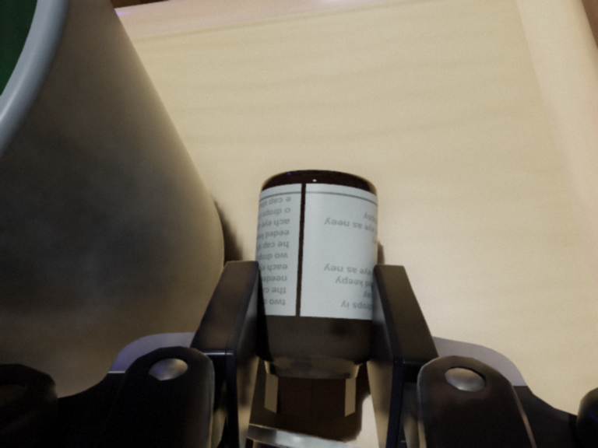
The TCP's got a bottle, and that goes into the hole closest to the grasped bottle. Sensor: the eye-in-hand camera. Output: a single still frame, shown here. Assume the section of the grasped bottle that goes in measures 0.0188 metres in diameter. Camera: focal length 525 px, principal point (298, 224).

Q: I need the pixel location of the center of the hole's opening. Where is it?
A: (304, 434)
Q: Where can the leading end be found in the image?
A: (309, 409)
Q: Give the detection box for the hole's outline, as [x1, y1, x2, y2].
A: [259, 426, 349, 444]
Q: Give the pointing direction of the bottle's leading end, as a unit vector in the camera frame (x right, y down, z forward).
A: [-0.05, 0.98, -0.19]
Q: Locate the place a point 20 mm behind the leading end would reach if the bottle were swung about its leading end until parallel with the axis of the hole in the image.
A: (326, 313)
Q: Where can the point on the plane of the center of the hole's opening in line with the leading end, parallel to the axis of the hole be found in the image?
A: (305, 435)
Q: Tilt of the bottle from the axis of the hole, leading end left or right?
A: right
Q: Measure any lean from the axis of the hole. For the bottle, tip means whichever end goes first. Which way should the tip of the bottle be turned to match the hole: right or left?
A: Left
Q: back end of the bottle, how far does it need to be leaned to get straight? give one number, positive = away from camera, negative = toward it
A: +10°
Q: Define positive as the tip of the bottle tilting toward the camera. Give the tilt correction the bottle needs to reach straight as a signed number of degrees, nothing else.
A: 10
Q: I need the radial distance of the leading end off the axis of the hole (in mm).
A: 4.0
